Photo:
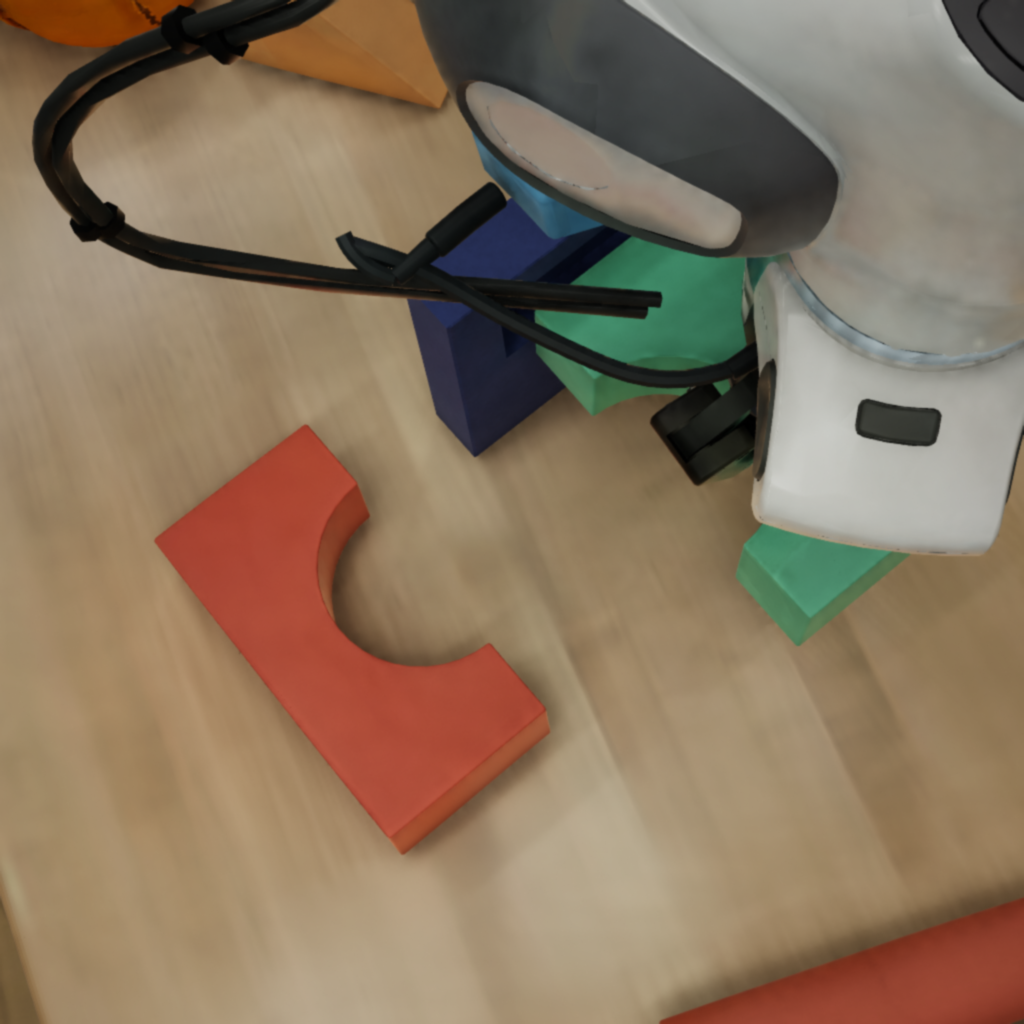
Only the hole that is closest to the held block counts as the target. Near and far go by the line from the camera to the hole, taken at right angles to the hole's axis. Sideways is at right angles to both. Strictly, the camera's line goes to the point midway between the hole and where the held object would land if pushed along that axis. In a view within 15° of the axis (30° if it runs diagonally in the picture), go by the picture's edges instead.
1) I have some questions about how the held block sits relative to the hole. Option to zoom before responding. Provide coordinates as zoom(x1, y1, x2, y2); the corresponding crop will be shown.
zoom(380, 0, 990, 610)
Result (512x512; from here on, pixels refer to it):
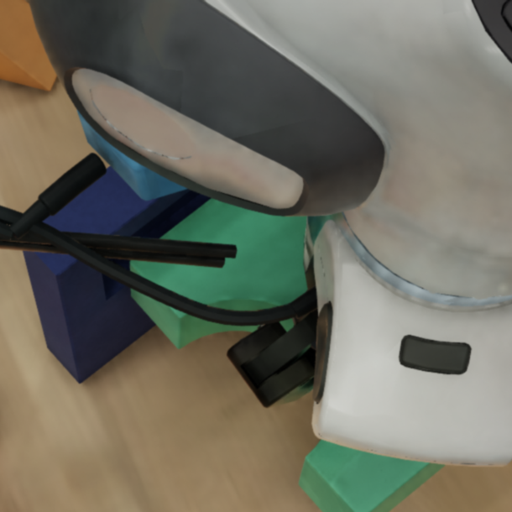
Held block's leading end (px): [192, 228]
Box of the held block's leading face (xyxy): [127, 160, 258, 294]
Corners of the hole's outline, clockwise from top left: [99, 259], [238, 153], [237, 199], [106, 300]
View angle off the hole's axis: 68°
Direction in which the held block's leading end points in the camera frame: [-0.63, -0.73, 0.27]
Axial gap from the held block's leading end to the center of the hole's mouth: 2 mm
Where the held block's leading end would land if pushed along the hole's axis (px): [190, 226]

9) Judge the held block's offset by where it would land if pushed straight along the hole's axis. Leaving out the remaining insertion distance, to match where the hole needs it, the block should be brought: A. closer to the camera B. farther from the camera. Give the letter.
A

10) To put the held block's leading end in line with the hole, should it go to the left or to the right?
Left

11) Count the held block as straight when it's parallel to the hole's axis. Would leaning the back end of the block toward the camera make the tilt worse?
No

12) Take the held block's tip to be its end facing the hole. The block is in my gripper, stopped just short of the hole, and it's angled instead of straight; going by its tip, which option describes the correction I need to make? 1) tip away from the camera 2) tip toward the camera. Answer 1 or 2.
1
